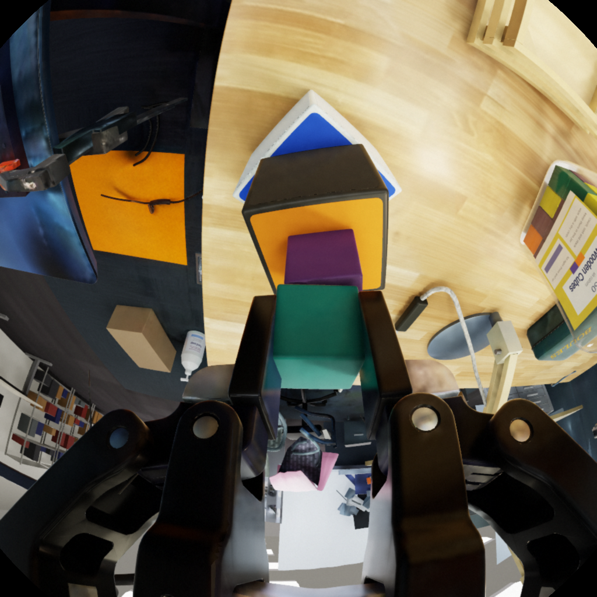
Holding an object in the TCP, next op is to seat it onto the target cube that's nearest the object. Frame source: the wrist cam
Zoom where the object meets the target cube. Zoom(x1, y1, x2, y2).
zoom(250, 200, 450, 400)
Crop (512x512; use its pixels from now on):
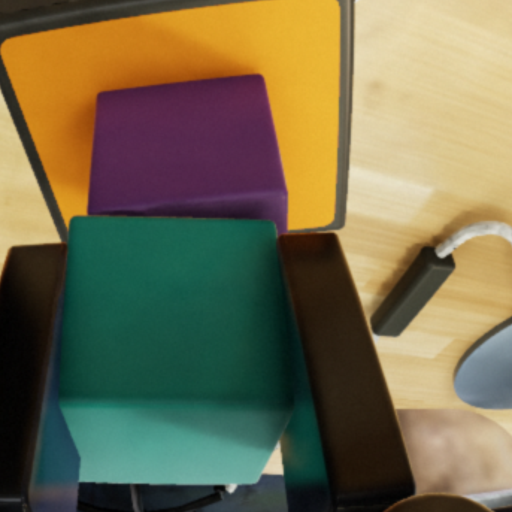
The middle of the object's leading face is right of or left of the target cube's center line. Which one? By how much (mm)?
Left, 3.8 mm
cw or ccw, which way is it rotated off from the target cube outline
cw
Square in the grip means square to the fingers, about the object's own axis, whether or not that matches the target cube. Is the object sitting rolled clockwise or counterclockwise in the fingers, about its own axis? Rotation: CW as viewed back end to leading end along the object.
Clockwise
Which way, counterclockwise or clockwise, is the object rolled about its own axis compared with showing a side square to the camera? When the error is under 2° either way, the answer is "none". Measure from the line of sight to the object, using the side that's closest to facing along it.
Clockwise
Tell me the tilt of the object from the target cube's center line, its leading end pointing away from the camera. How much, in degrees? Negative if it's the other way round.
-1.2
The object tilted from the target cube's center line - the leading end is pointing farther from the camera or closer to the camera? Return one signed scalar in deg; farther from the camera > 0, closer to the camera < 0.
-1.2
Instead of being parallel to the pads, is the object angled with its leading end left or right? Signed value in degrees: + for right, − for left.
0.0
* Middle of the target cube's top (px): (195, 265)
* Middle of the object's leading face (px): (168, 275)
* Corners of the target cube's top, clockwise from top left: (83, 212), (289, 191), (287, 309), (120, 324)
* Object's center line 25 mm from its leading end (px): (169, 450)
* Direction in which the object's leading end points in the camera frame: [0.03, -0.79, 0.61]
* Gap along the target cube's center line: 1.3 mm
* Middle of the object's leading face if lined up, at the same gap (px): (196, 273)
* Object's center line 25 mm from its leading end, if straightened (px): (171, 448)
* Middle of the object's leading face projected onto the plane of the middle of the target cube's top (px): (168, 267)
